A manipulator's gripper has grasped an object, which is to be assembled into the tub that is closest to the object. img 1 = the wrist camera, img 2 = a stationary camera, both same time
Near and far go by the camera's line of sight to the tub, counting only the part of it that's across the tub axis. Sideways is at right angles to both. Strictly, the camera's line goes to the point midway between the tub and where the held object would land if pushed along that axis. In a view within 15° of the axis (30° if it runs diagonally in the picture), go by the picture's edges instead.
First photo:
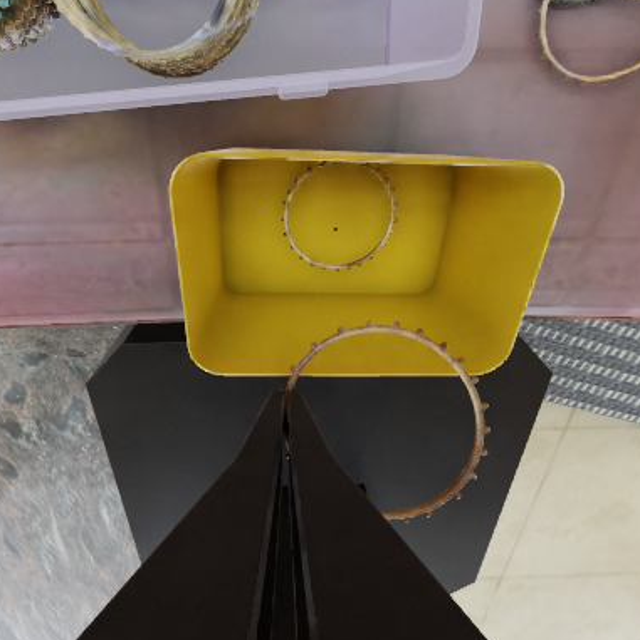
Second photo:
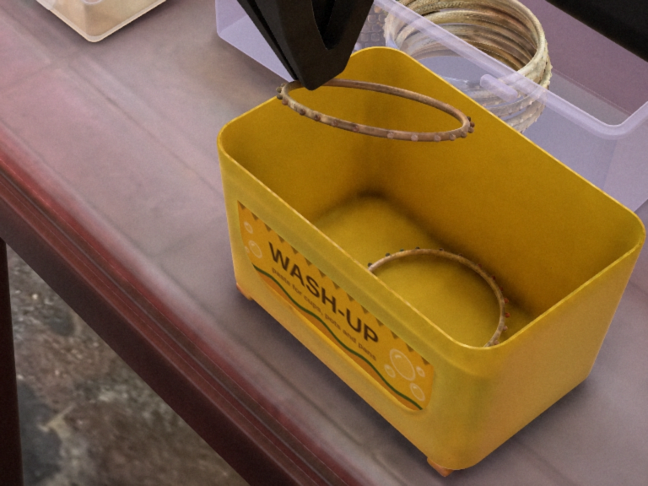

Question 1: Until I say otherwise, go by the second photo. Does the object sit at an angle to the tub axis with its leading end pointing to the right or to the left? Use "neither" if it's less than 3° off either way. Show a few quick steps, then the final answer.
Leading end at (374,112)
10 mm back along its center line: (381,78)
If it were straight, that would be at (376,85)
The difference has a component of 3.5 px to the right
At about 3.52 px/mm, that's 3.5 / 3.52 = 1.0 mm
Its back end leans asin(1.0 / 10) = 6° that way, so its leading end points to the left
Final answer: left
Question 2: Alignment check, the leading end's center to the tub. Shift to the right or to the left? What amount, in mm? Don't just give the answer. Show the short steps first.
Leading end at (374,112), tub at (424,183)
Gap along the axis ≈ 42.7 mm
Pushed straight in, it lands at (367,217)
Its miss has a component of 54.4 px to the left
Scale that way ≈ 3.18 px/mm
Offset = 54.4 / 3.18 = 17.1 mm
Final answer: 17.1 mm right
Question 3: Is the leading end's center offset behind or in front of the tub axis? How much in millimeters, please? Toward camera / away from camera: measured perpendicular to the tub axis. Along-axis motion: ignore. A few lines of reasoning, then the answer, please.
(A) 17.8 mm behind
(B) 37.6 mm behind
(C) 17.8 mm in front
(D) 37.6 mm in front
The second photo: leading end at (374,112), tub at (424,183)
The first photo: leading end at (377,420), tub at (359,280)
Let g be the gap along the axis, d the offset away from the second photo's camera, and s the offset to the right in the second photo
s ≈ -17.1 mm
In the second photo it looks 18.7 mm out along the axis: 0.73 g + 0.68 d + 0.02 s = 18.7
In the first photo it looks 38.1 mm out along the axis: 0.45 g - 0.87 d - 0.2 s = 38.1
Solving: g = 42.7 mm, d = -17.8 mm
Final answer: C
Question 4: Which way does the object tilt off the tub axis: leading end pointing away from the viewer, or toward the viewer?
toward
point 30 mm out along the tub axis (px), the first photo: (380,323)
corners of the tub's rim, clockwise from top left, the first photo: (170,156), (570,165), (499,373), (192,371)
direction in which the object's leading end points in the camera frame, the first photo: [0.19, -0.05, 0.98]
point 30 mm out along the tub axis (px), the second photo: (432,111)
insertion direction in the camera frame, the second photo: [-0.03, 0.70, 0.72]
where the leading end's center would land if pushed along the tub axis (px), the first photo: (351,340)
